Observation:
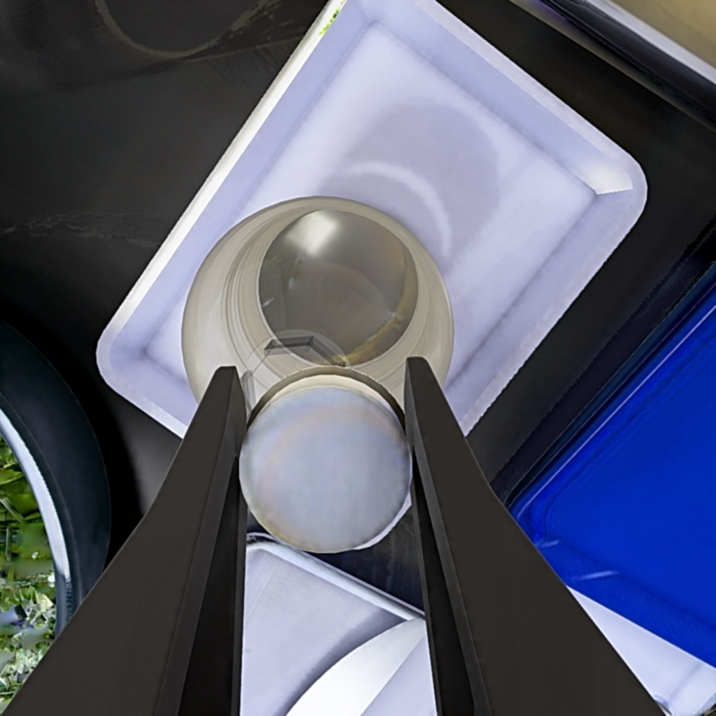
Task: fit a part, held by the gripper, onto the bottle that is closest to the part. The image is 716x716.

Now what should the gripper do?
Swing the part's back end 6° away from the camera, pivoting on its leading end. Shift the part 10 mm left and 2 mm towards the camera. Then slide it straight on.

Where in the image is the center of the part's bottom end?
(327, 449)

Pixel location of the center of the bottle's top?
(291, 400)

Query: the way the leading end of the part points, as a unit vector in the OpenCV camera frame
[-0.02, -0.07, 1.00]

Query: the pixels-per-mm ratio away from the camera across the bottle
4.4

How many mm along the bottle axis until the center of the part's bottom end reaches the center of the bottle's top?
Can't tell exactly from nearly end-on: roughly 16 to 33 mm. A side view would settle it.

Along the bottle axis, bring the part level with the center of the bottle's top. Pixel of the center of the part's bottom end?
(332, 420)

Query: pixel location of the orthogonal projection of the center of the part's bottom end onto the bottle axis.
(281, 426)
